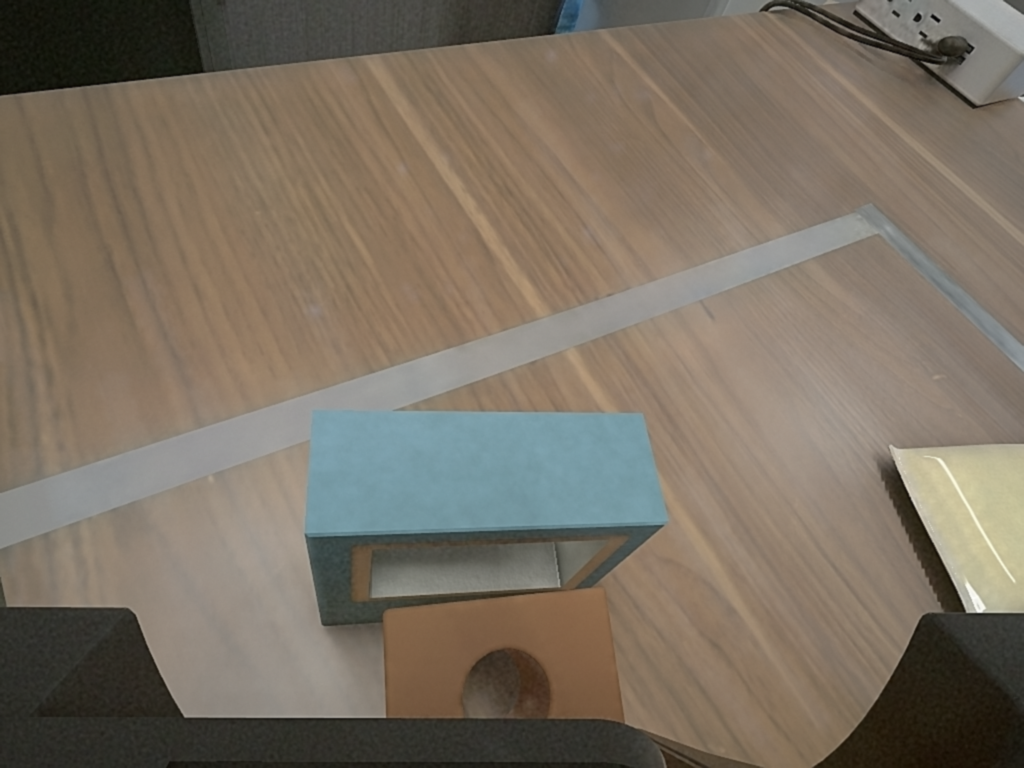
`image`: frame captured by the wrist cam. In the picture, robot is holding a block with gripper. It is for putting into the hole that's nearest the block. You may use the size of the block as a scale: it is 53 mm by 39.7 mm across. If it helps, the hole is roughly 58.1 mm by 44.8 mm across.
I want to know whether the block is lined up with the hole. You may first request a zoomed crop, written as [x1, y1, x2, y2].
[310, 360, 710, 760]
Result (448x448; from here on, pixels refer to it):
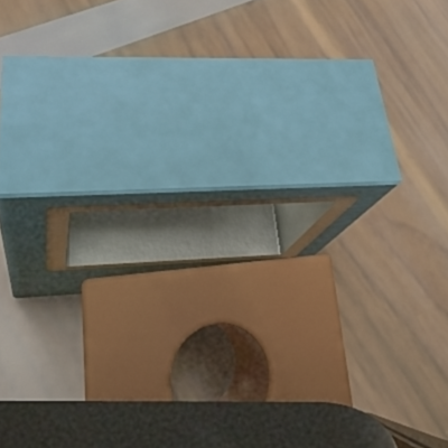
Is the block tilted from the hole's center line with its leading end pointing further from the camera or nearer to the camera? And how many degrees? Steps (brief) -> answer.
Leading end at (198, 269)
20 mm back along its center line: (206, 363)
If it were straight, that would be at (206, 363)
The difference has a component of 2.1 px further from the camera
At about 0.53 px/mm, that's 2.1 / 0.53 = 4.0 mm
Its tail end leans asin(4.0 / 20) = 12° that way, so its leading end points nearer to the camera
Answer: nearer, 12 degrees
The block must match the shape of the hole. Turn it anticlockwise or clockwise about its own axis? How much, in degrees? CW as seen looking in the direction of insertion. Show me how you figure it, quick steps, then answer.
Across its leading end, its midline runs from (82, 281) to (306, 258)
Matched to the hole, that would run from (83, 281) to (304, 258)
So it's rolled about 3° anticlockwise
Answer: clockwise, 3 degrees
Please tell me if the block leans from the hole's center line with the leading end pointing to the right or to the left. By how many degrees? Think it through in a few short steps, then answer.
Leading end at (198, 269)
20 mm back along its center line: (206, 363)
If it were straight, that would be at (206, 363)
The difference has a component of 0.3 px to the right
At about 4.51 px/mm, that's 0.3 / 4.51 = 0.1 mm
Its tail end leans asin(0.1 / 20) = 0° that way
Answer: 0 degrees
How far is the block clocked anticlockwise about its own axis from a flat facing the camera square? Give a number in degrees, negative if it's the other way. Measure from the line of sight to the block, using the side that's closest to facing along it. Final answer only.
-8
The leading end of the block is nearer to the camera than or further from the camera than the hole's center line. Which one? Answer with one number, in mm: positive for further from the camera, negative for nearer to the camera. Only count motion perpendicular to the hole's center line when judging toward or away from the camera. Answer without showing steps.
0.6
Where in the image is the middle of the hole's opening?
(191, 236)
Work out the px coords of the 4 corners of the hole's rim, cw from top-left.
(69, 211), (337, 201), (282, 254), (65, 266)
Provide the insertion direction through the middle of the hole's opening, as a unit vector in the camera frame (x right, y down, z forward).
[-0.11, -0.85, 0.52]
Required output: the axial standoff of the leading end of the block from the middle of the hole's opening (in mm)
7.7 mm
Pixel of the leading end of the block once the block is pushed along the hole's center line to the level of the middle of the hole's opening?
(195, 236)
